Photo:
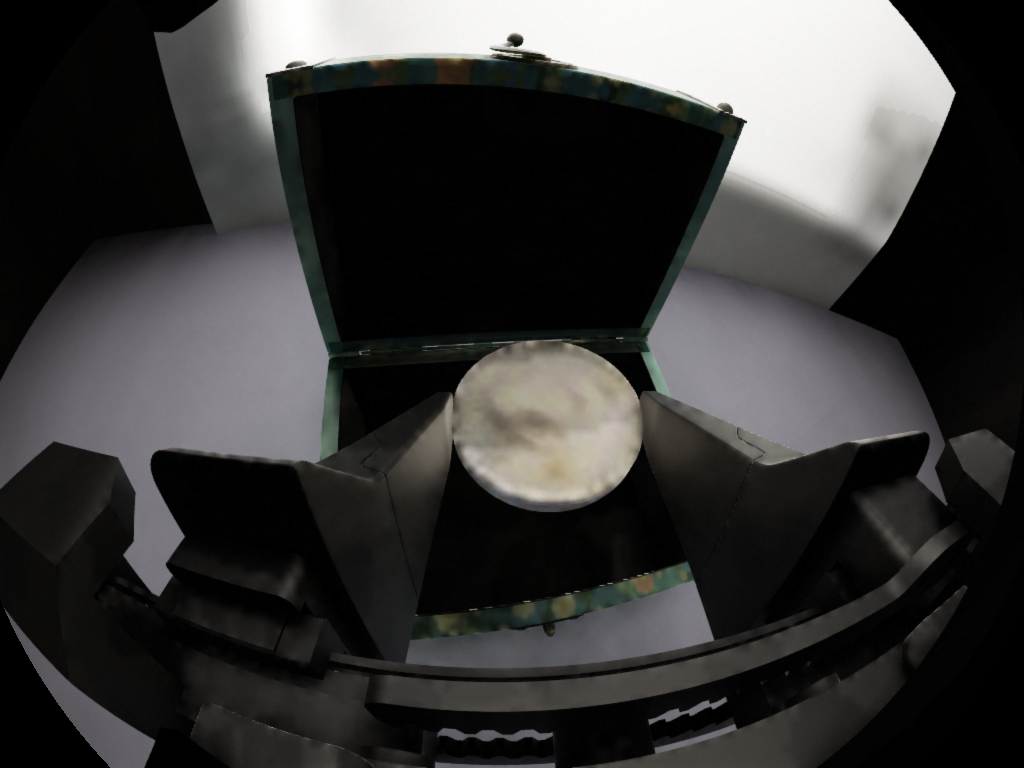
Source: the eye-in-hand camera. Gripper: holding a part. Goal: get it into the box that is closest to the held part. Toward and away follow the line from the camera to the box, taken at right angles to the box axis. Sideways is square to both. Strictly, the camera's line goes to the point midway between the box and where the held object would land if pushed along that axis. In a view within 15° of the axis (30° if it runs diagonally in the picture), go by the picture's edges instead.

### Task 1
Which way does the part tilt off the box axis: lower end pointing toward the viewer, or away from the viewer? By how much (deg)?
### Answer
2 degrees toward
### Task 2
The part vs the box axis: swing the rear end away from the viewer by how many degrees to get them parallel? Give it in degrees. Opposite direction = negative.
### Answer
-2
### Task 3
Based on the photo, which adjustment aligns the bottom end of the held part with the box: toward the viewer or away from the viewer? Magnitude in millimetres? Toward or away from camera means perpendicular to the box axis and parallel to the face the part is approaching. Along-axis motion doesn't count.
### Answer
0.2 mm away
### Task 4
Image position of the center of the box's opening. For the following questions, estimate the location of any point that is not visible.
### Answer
(522, 465)
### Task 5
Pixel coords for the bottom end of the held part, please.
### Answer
(546, 425)
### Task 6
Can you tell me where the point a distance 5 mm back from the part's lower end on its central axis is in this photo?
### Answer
(548, 416)
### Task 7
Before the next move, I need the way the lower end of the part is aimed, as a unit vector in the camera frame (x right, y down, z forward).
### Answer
[-0.02, 0.63, 0.78]
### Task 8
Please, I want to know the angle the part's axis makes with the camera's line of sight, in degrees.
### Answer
33
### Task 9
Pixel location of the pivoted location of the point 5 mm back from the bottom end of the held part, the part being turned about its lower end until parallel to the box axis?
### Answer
(550, 417)
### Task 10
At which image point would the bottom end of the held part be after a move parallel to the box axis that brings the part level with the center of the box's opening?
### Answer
(526, 468)
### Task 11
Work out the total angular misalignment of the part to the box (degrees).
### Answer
8
